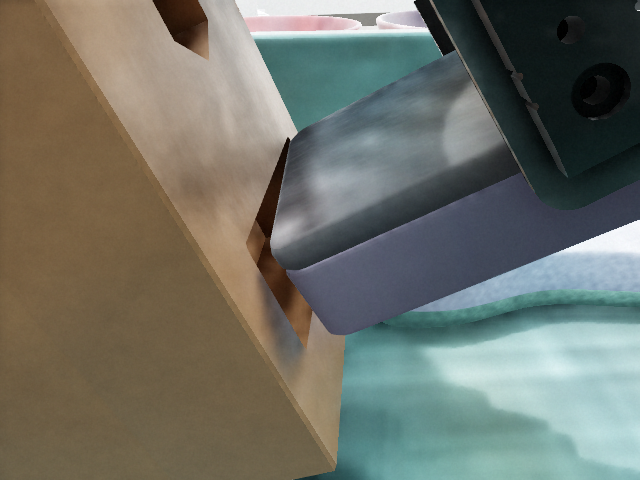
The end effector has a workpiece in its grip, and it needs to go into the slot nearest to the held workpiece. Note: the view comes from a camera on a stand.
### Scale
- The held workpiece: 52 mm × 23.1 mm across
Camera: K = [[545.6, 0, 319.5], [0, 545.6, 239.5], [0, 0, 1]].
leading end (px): x=305, y=225
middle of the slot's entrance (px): x=295, y=227
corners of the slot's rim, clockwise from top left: x=288, y=135, x=327, y=216, x=306, y=350, x=244, y=245
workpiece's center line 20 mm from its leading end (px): x=388, y=187
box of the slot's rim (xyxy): [244, 135, 327, 350]
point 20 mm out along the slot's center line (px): x=380, y=197
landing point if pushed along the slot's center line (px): x=294, y=229
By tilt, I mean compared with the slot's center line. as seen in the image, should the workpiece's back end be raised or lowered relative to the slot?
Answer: it should be lowered.
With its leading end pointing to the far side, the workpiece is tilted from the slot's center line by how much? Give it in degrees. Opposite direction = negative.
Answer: 1
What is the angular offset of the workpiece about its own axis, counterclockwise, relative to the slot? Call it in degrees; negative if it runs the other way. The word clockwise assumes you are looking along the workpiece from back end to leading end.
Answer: 3
